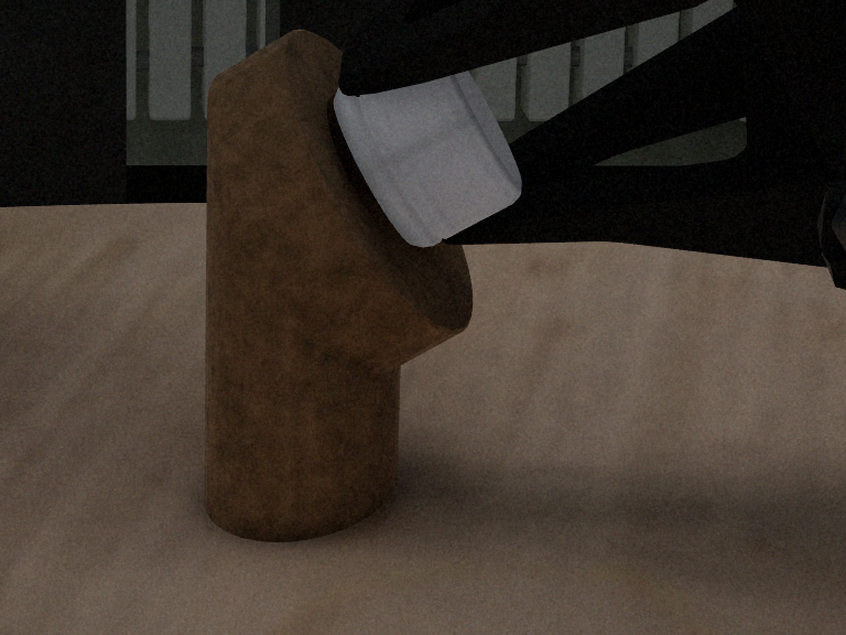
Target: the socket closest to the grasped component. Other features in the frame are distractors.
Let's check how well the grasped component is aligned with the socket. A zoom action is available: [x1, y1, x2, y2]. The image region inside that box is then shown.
[260, 0, 580, 320]
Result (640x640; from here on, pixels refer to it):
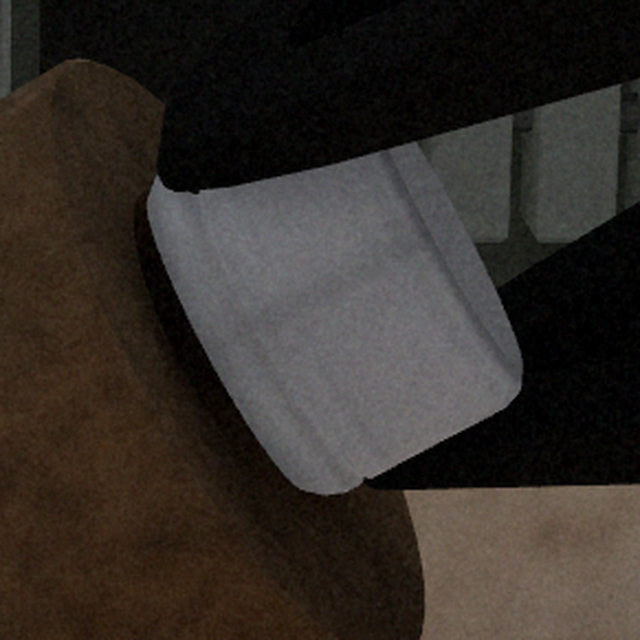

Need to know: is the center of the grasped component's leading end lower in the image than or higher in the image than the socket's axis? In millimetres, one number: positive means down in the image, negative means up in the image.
-2

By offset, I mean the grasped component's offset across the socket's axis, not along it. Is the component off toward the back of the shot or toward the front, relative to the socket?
Toward the front

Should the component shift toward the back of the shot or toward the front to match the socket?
Toward the back

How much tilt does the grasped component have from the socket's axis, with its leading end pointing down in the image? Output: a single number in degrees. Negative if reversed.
-1.4

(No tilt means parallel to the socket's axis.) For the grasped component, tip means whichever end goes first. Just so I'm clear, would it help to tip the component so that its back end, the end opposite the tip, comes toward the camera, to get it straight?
Yes

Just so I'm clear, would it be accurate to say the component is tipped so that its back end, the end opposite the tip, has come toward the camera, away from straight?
No
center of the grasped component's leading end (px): (227, 344)
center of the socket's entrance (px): (242, 358)
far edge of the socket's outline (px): (289, 331)
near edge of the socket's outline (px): (192, 387)
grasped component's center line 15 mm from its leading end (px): (377, 262)
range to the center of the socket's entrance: 57.3 cm
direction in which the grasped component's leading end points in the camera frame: [-0.87, 0.46, 0.15]
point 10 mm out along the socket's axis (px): (336, 304)
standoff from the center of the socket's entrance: 2 mm
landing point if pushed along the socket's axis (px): (205, 356)
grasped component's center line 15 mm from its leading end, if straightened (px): (371, 261)
